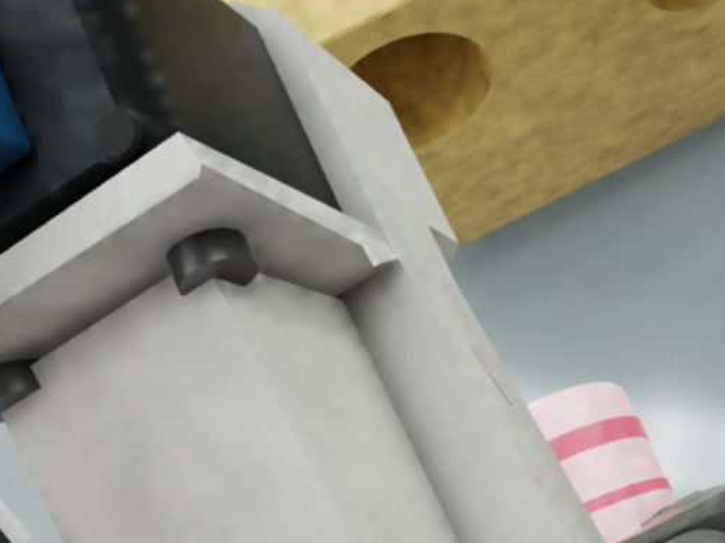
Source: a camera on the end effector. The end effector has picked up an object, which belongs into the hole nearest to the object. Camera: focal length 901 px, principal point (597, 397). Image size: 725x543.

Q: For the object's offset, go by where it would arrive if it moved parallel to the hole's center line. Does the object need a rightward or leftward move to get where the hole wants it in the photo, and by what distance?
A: Rightward, 1.7 mm
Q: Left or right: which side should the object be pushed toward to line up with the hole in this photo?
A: right
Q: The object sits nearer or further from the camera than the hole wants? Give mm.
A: Further, 1.7 mm.
